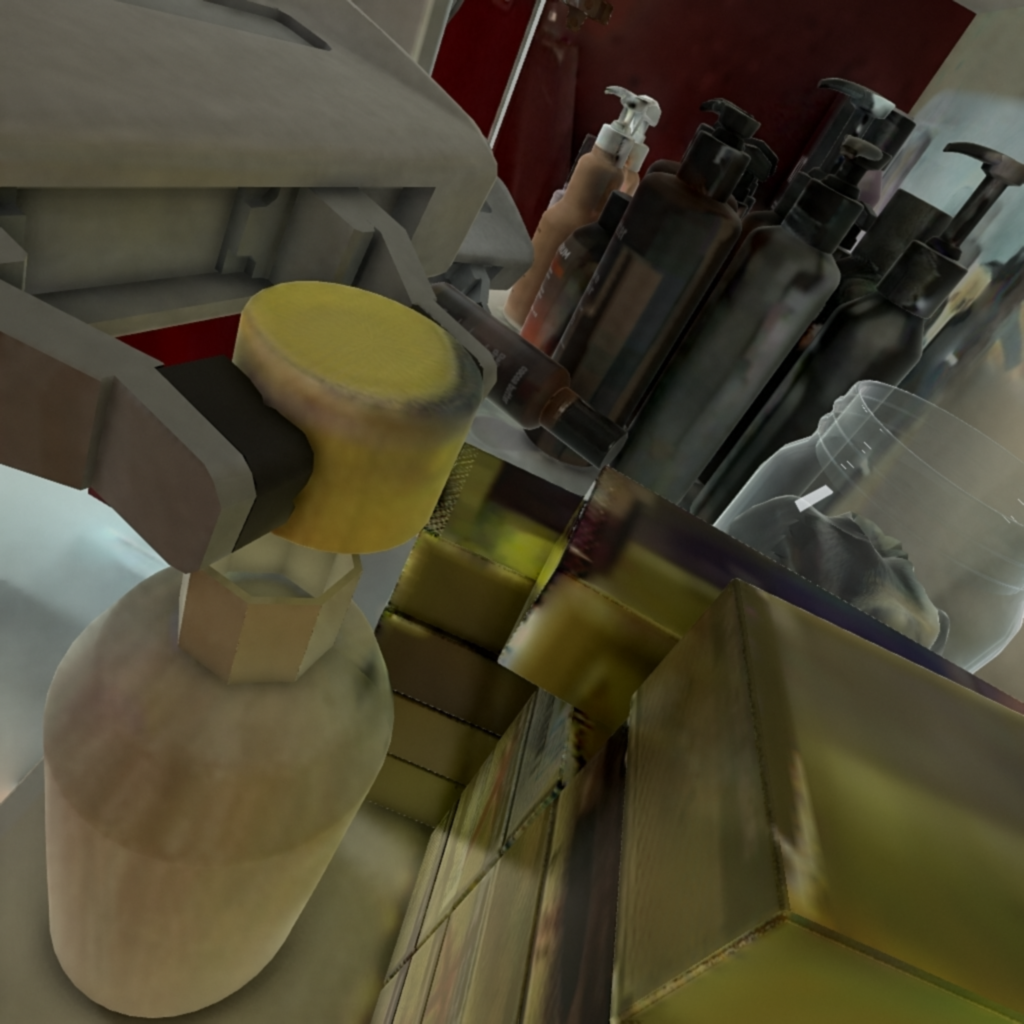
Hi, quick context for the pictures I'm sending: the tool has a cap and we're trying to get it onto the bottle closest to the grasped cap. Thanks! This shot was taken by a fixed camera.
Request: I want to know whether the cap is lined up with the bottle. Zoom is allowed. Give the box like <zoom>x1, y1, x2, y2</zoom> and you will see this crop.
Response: <zoom>90, 200, 570, 680</zoom>
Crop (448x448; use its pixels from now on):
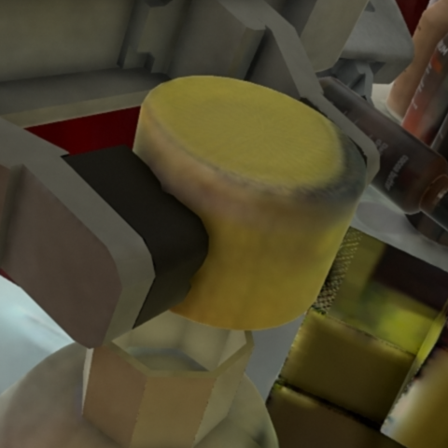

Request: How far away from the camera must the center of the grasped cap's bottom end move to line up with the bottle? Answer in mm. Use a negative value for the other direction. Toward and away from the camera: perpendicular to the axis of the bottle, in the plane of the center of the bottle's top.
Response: -1.5

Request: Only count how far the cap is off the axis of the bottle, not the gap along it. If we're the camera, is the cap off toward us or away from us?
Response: away from us

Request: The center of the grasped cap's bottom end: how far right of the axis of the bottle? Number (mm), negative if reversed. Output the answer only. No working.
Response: +4.6

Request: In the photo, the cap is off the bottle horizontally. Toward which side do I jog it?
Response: The left side

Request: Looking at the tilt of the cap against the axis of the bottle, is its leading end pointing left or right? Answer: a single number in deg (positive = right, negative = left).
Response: -0.4

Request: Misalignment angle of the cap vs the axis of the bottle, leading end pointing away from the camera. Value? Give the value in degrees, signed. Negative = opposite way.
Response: +0.4

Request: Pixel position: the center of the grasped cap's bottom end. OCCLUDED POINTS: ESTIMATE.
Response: [223, 260]

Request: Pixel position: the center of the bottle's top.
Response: [177, 319]

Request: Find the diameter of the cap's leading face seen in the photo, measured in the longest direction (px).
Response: 209

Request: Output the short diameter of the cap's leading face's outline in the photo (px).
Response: 128

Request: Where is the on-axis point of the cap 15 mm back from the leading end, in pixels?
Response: [246, 188]

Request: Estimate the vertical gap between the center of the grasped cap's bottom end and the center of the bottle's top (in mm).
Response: 14.6

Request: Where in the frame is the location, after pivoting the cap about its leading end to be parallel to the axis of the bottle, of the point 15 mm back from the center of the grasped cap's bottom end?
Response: [246, 187]

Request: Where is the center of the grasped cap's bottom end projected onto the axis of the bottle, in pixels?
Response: [194, 257]
